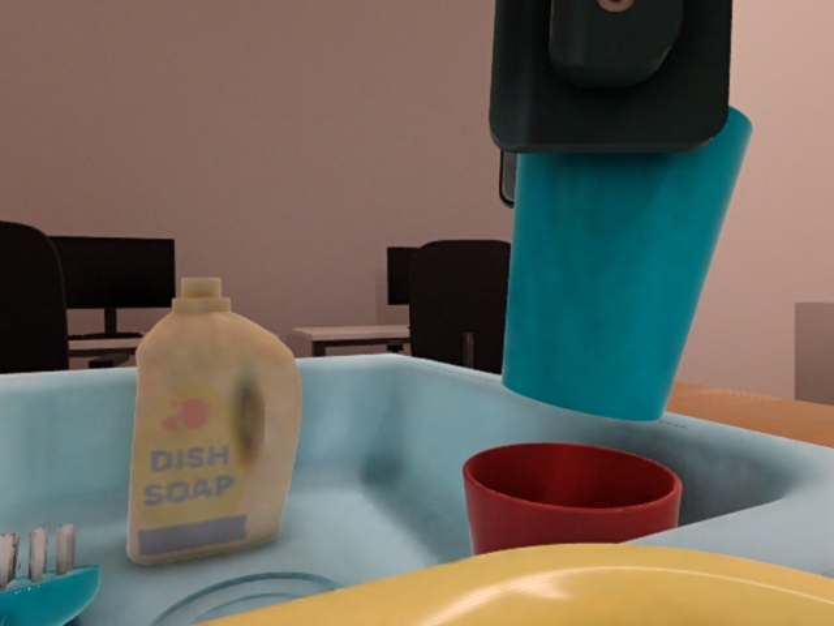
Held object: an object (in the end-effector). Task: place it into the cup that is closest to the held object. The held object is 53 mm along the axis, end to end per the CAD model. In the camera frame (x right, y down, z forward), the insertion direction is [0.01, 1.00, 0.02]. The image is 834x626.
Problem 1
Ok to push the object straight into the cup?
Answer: No. Tilt the object's rear end 10° left, pivoting on its lower end. Shift the object 0.0025 m left. Then push it straight in.

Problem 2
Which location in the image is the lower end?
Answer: [578, 397]

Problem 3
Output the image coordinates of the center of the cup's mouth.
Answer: [565, 469]

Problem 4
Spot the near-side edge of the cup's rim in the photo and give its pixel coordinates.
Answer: [564, 506]

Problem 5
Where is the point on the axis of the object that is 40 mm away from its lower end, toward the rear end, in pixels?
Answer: [615, 198]

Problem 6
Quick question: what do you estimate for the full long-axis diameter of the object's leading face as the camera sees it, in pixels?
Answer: 166 px

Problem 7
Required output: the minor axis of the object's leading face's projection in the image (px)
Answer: 25 px

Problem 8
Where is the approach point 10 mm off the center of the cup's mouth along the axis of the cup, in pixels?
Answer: [565, 420]

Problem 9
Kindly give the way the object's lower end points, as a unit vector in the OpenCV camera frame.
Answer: [-0.16, 0.98, 0.05]

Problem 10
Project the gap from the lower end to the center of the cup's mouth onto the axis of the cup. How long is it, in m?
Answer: 0.0146 m

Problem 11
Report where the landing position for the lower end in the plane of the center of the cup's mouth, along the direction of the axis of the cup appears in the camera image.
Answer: [578, 470]

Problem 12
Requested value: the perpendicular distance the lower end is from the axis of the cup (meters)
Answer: 0.0025 m
